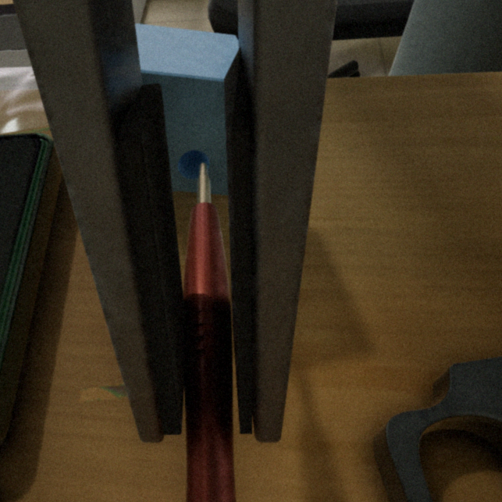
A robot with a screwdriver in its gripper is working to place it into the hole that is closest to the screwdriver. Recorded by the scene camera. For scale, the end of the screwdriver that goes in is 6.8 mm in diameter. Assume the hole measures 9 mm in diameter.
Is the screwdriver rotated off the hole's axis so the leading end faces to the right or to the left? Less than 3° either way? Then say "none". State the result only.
Right
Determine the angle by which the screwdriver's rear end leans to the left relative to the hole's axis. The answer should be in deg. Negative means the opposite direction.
+7
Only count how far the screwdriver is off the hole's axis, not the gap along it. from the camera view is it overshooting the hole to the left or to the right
to the right
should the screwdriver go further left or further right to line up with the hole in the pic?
further left
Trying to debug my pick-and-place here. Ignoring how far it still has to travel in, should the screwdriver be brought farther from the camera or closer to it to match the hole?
Farther
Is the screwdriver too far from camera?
No
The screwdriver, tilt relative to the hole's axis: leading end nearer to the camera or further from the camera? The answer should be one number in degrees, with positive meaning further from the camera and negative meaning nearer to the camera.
-9
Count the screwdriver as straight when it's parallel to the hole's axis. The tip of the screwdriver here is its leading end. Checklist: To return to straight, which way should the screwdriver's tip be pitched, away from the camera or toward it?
The tip should be pitched 9° away from the camera.
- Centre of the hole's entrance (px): (193,164)
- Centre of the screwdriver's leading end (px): (203,161)
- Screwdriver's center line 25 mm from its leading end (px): (204,228)
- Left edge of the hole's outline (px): (178,168)
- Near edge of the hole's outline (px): (190,150)
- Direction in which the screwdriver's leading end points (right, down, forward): [0.06, -0.80, 0.60]
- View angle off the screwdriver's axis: 38°
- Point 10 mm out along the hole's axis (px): (197,183)
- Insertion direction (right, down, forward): [-0.02, -0.68, 0.73]
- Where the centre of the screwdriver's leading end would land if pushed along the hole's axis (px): (201,152)
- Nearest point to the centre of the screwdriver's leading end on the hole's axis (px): (195,174)
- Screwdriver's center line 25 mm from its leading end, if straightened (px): (214,213)
